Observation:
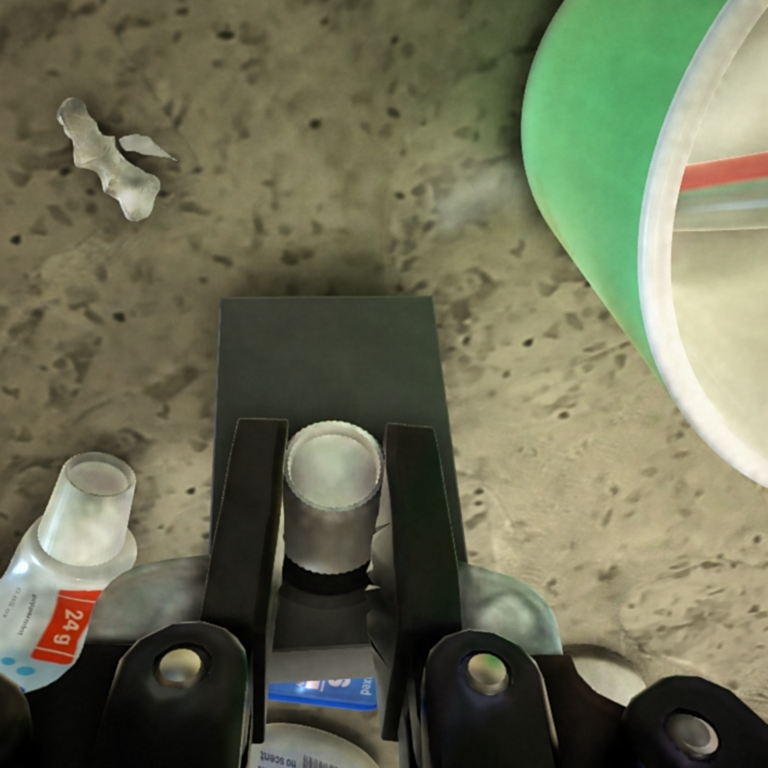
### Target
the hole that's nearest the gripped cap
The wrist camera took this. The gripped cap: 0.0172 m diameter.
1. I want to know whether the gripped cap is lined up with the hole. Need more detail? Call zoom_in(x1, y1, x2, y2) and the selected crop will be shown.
zoom_in(170, 380, 440, 650)
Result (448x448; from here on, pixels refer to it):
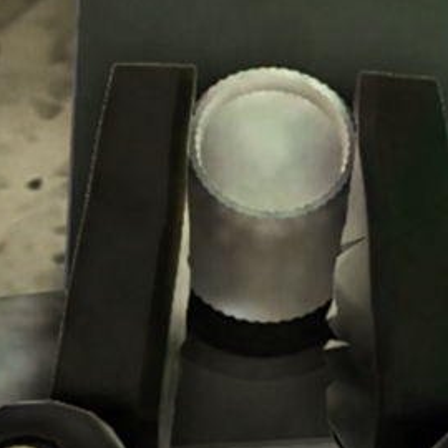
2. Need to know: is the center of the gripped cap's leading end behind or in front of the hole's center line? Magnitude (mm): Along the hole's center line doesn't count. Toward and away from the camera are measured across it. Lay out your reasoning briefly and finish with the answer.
Leading end at (265, 237), hole at (263, 252)
Gap along the axis ≈ 3.1 mm
Pushed straight in, it lands at (265, 249)
Its miss has a component of 3.0 px away from the viewer
Scale that way ≈ 10.04 px/mm
Offset = 3.0 / 10.04 = 0.3 mm
Answer: 0.3 mm behind
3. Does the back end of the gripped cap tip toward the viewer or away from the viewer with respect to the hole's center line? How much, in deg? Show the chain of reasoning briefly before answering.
Leading end at (265, 237)
10 mm back along its center line: (270, 185)
If it were straight, that would be at (268, 193)
The difference has a component of 7.8 px away from the viewer
At about 10.71 px/mm, that's 7.8 / 10.71 = 0.7 mm
Its back end leans asin(0.7 / 10) = 4° that way, so its leading end points toward the viewer
Answer: 4 deg away
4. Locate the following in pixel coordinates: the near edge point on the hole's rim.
(256, 359)
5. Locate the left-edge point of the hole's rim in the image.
(155, 246)
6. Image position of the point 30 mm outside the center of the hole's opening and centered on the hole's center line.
(273, 105)
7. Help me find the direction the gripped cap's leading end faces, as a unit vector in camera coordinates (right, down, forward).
[-0.09, 0.59, 0.80]
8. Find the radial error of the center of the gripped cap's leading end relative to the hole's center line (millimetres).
0.3
